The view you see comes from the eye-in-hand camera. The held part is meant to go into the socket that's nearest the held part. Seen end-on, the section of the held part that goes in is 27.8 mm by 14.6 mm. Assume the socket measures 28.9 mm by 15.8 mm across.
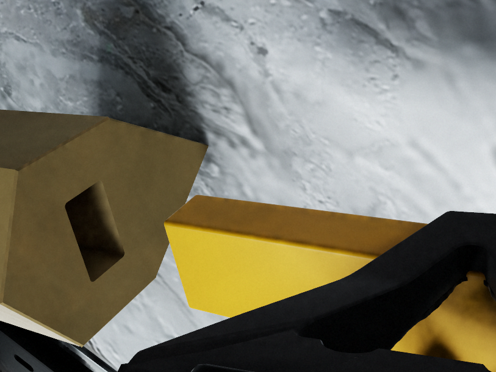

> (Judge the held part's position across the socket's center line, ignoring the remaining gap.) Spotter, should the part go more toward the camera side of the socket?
No

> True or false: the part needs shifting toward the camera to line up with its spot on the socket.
False
